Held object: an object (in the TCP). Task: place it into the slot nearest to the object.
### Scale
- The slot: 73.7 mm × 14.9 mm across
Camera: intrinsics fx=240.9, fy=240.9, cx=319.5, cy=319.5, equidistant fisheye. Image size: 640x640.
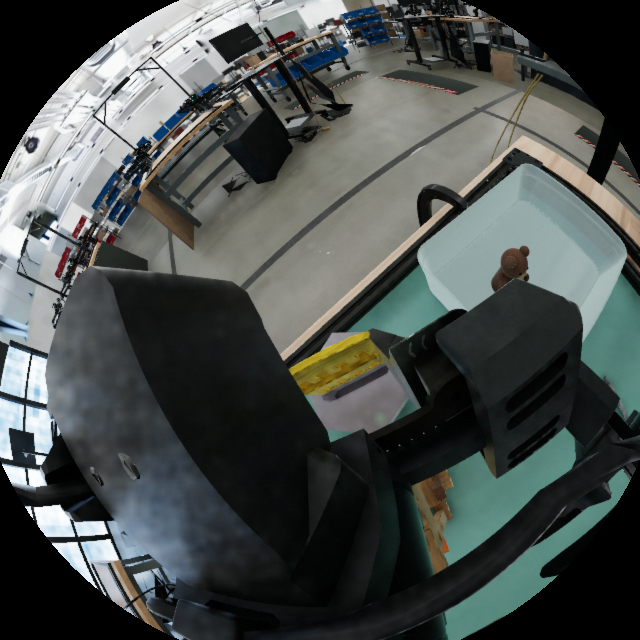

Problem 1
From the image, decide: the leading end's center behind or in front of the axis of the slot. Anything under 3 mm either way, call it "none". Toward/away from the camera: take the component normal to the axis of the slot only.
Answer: none

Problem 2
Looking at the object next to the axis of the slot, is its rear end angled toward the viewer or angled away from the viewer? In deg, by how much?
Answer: 1° toward

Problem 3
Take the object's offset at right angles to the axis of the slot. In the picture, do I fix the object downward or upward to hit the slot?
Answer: Fix it downward in the picture.

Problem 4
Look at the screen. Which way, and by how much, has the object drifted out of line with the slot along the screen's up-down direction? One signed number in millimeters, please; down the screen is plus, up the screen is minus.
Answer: -4.5 mm
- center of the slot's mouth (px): (354, 381)
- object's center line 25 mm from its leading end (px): (346, 373)
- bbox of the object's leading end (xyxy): [321, 356, 388, 395]
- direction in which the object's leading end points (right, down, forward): [0.39, 0.31, 0.87]
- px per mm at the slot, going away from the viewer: 1.0

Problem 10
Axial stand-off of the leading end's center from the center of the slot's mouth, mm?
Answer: Can't tell exactly at this size: roughly 1 to 25 mm. A closer look would help.
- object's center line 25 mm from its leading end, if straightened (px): (345, 373)
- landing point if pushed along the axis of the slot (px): (358, 377)
